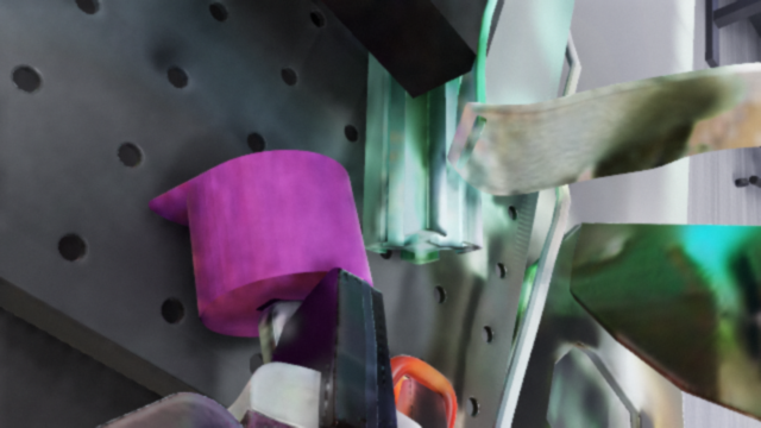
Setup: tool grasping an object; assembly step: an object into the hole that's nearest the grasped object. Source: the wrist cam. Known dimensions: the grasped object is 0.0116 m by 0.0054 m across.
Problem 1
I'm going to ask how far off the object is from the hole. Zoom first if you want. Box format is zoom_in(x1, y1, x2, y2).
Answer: zoom_in(210, 230, 340, 360)
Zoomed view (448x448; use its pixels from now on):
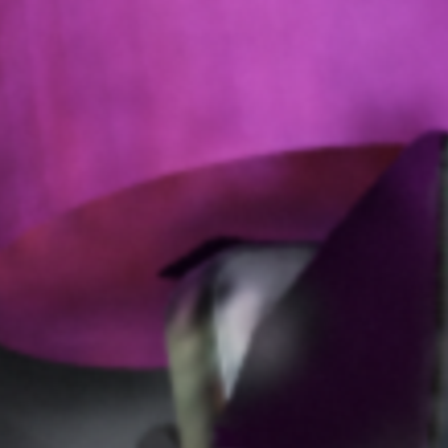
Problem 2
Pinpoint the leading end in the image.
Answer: (262, 250)
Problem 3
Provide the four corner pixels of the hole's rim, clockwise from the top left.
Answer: (150, 276), (215, 235), (385, 254), (319, 293)
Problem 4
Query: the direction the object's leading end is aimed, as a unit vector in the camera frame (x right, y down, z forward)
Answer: [-0.20, -0.92, 0.33]
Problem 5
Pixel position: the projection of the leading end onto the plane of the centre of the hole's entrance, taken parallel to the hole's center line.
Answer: (259, 231)
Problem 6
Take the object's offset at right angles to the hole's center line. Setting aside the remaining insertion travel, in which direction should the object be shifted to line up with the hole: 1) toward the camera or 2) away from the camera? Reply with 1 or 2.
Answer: 2
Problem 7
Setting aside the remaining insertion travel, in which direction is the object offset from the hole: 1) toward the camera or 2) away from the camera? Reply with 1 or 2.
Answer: 1
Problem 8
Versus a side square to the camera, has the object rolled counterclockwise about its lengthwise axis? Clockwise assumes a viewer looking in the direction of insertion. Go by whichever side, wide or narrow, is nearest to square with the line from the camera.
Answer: no
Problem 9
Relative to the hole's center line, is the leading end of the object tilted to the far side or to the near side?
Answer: near side
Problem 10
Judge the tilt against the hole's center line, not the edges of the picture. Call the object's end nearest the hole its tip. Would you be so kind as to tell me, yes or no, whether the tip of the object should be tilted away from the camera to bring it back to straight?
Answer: Yes
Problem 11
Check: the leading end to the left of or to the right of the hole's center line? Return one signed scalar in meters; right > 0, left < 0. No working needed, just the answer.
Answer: -0.0003
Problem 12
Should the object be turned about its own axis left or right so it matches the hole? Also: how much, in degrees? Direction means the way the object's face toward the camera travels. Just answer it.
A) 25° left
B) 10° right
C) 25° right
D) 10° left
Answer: B
